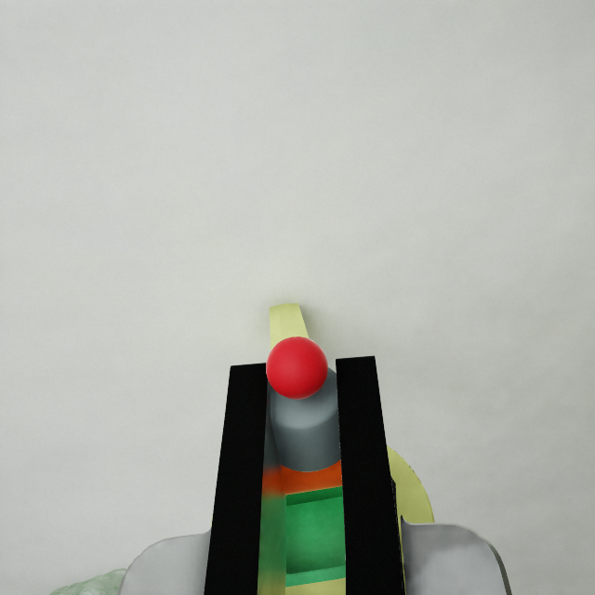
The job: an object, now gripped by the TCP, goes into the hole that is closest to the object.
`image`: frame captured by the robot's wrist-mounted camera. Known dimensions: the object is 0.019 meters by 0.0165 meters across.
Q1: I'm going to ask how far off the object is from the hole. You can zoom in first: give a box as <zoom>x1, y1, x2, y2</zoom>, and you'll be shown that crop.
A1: <zoom>160, 275, 480, 595</zoom>
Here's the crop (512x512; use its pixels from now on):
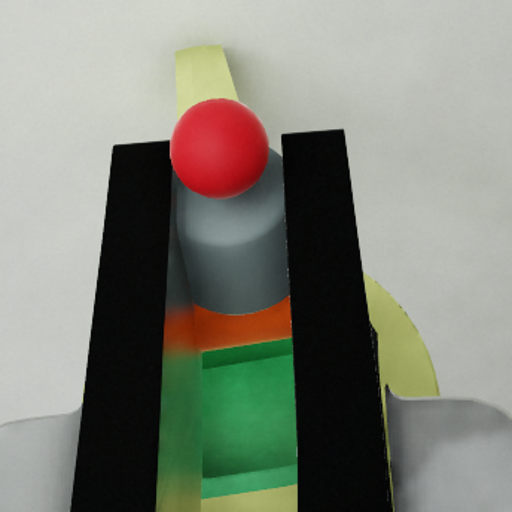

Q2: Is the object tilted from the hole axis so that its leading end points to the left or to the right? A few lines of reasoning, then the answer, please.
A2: Leading end at (247, 290)
30 mm back along its center line: (213, 119)
If it were straight, that would be at (230, 118)
The difference has a component of 16.8 px to the left
At about 10.39 px/mm, that's 16.8 / 10.39 = 1.6 mm
Its tail end leans asin(1.6 / 30) = 3° that way, so its leading end points to the right
Answer: Right

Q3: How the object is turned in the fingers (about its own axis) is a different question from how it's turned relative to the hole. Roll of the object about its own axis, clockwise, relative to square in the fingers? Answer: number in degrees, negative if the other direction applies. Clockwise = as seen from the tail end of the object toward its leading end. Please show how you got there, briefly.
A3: Across its leading end, its midline runs from (173, 302) to (322, 278)
Square in the fingers, that would run from (173, 295) to (323, 285)
So it's rolled about 6° anticlockwise
Answer: -6

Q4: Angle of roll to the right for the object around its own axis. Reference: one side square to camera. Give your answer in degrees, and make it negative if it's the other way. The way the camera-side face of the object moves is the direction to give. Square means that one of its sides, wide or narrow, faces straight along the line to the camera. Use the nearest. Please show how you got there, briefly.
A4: Across its leading end, its midline runs from (173, 302) to (322, 278)
Square to the camera, that would run from (173, 305) to (321, 275)
So it's rolled about 3° to the left
Answer: -3

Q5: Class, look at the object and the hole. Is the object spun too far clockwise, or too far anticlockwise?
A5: clockwise

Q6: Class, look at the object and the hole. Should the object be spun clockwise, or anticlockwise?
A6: anticlockwise

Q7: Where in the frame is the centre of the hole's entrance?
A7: (257, 388)

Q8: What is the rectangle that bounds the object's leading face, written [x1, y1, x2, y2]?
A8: [170, 226, 335, 362]

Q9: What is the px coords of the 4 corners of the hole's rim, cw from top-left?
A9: (164, 331), (325, 304), (364, 452), (179, 485)

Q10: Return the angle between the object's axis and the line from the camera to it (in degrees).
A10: 32

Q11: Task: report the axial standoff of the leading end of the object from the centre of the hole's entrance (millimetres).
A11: 23.9

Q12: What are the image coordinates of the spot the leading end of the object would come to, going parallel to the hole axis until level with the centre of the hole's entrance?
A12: (257, 385)
